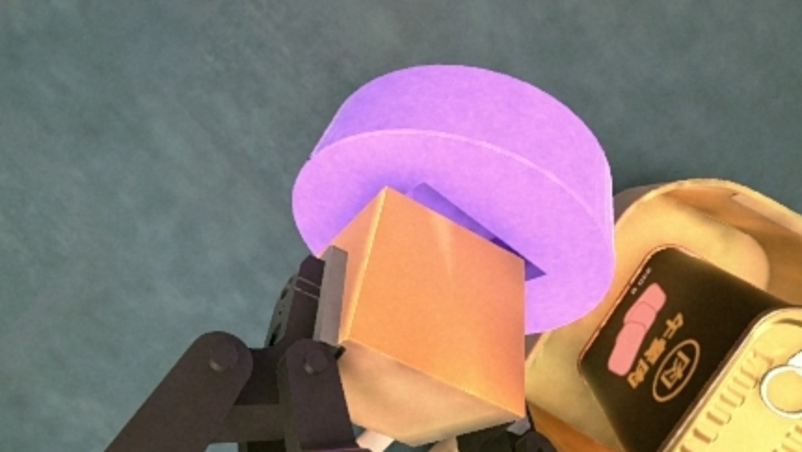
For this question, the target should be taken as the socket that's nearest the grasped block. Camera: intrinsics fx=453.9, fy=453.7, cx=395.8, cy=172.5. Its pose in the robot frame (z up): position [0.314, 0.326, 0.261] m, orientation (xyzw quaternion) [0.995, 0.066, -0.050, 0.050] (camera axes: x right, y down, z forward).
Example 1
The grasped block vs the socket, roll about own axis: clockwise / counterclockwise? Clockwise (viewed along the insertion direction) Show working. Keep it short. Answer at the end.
Across its leading end, its midline runs from (347, 223) to (475, 288)
Matched to the socket, that would run from (350, 221) to (471, 290)
So it's rolled about 4° counterclockwise
Final answer: Counterclockwise

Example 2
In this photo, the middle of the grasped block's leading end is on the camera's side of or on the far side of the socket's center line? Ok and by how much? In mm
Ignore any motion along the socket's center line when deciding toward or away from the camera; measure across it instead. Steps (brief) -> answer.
Leading end at (414, 257), socket at (438, 254)
Gap along the axis ≈ 11.3 mm
Pushed straight in, it lands at (422, 232)
Its miss has a component of 16.8 px towards the camera
Scale that way ≈ 1.55 px/mm
Offset = 16.8 / 1.55 = 10.8 mm
Final answer: Camera's side, 10.8 mm

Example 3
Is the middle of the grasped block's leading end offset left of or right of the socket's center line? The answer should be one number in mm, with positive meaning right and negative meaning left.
-7.9

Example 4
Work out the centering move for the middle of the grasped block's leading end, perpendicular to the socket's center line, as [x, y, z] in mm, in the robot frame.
[6.8, -9.3, -6.8]

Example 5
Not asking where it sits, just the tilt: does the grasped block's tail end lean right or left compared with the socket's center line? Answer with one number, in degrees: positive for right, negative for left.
8

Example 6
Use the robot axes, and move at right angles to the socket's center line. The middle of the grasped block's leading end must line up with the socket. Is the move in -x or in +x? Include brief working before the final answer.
Move right ≈ 7.9 mm, along [0.99, -0.15, 0.04]
Move away from the camera ≈ 10.8 mm, along [-0.09, -0.75, -0.66]
x: 7.9 × 0.99 + 10.8 × -0.09 = 6.8 mm
Final answer: +x

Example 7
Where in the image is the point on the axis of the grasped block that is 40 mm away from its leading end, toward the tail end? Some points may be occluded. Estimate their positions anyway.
(397, 374)

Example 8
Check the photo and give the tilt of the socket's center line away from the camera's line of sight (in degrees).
56°

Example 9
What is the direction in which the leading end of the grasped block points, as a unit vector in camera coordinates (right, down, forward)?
[0.15, -0.70, 0.70]

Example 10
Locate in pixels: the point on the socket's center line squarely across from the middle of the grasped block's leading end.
(431, 280)
